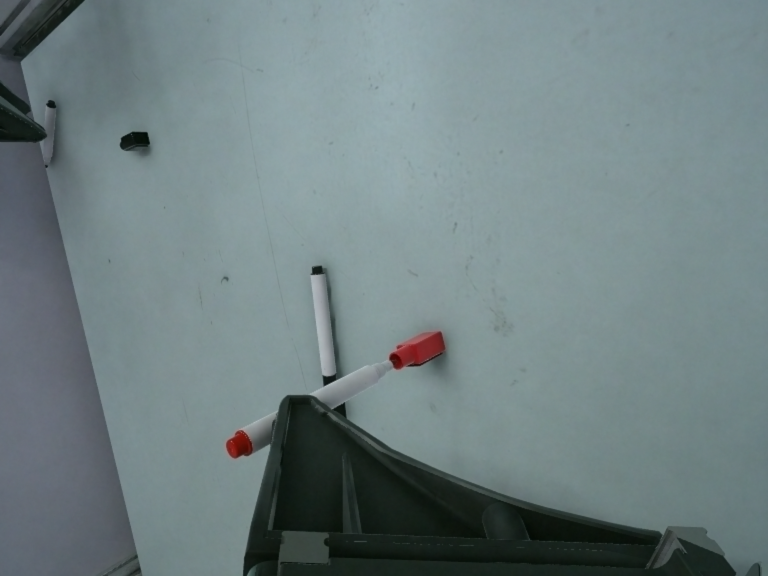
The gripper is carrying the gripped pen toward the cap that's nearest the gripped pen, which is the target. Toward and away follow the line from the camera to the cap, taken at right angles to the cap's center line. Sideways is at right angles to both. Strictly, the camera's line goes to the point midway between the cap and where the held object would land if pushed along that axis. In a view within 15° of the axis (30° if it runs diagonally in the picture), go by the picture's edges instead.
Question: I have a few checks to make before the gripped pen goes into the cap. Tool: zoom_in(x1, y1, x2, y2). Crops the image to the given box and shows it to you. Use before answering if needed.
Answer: zoom_in(340, 300, 440, 400)
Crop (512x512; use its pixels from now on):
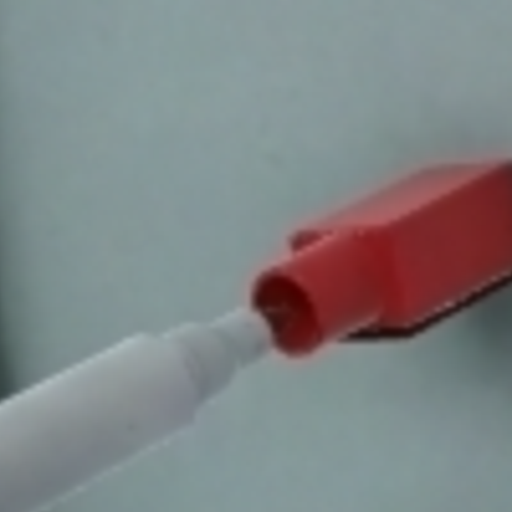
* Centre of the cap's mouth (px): (286, 312)
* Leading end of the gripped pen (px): (287, 314)
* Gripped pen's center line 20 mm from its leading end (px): (143, 391)
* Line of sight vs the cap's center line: 44°
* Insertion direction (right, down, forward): [0.64, -0.22, 0.74]
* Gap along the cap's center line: 9.9 mm
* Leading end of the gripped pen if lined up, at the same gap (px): (220, 347)
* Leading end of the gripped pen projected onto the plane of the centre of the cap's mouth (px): (353, 280)
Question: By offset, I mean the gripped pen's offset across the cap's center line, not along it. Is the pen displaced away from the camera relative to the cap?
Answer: No
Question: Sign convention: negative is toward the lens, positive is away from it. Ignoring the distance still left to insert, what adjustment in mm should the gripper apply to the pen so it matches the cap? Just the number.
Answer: 9.8
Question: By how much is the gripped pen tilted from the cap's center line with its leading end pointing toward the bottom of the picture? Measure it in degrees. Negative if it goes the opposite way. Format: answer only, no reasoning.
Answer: 0
